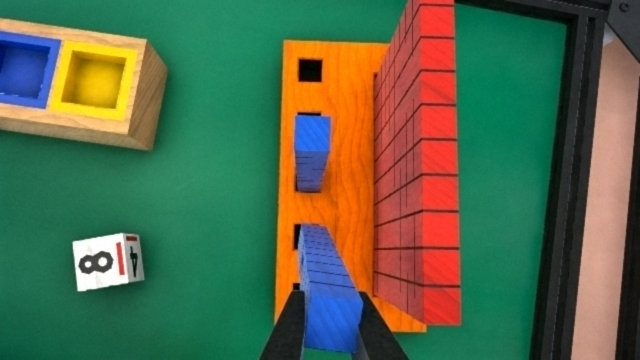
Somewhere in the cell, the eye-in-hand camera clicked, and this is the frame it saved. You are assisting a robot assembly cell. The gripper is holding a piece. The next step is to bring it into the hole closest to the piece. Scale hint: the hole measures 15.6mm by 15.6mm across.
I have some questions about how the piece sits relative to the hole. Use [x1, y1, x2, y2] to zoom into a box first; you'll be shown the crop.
[260, 190, 360, 290]
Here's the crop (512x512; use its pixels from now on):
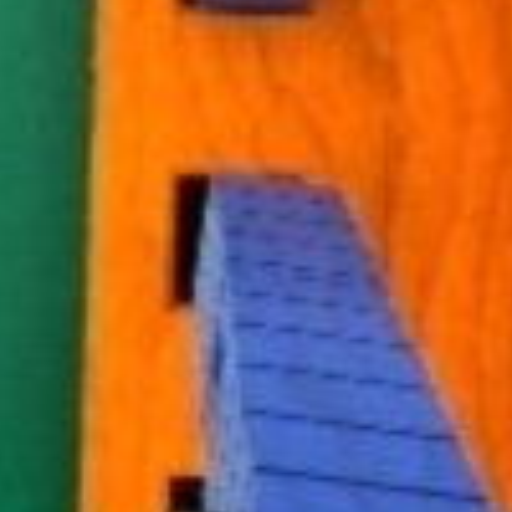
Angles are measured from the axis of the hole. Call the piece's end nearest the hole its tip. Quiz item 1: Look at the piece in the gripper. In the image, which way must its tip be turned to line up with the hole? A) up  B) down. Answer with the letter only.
B
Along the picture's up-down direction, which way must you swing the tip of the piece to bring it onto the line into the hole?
Downward
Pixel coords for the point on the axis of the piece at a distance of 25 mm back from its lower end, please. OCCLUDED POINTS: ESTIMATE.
(277, 283)
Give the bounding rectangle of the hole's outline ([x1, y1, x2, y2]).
[169, 169, 307, 308]
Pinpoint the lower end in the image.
(267, 242)
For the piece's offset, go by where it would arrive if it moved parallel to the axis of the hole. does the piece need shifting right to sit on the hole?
no
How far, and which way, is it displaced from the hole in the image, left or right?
2.9 mm right
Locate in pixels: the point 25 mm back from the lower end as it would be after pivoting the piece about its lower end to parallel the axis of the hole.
(272, 234)
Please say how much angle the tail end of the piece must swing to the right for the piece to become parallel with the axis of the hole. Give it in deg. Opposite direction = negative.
-1
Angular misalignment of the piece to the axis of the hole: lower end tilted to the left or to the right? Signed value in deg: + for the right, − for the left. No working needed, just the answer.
-1
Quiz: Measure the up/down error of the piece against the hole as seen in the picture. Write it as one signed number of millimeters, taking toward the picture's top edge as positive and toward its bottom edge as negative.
-1.3 mm
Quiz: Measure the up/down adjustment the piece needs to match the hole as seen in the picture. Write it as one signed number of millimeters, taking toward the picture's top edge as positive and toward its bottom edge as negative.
+1.3 mm
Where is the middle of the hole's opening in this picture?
(238, 239)
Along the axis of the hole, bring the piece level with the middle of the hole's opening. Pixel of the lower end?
(262, 249)
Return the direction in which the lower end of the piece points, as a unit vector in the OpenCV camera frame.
[-0.06, -0.04, 1.00]
